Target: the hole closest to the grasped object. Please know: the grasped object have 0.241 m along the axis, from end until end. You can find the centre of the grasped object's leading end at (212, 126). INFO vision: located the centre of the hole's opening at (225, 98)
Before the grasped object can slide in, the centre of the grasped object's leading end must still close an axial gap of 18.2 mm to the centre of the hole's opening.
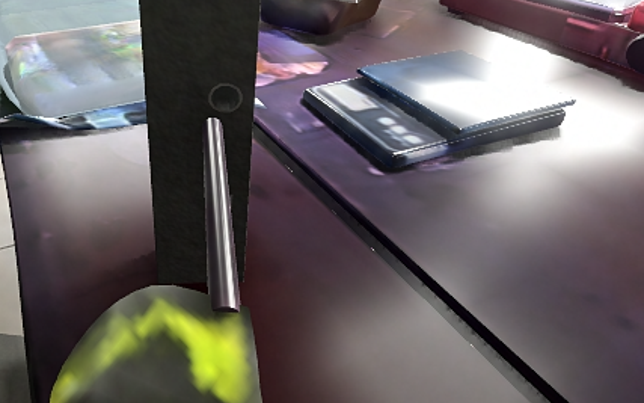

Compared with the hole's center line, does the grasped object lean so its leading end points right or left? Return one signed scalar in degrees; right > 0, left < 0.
-1
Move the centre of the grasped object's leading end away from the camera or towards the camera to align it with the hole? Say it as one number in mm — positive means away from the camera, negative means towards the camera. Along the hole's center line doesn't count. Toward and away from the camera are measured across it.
-2
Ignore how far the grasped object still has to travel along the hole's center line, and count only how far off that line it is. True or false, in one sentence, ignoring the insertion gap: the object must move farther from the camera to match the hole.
False, it must not move farther from the camera.
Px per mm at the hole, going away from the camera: 2.1
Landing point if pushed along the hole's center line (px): (210, 105)
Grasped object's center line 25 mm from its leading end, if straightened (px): (215, 160)
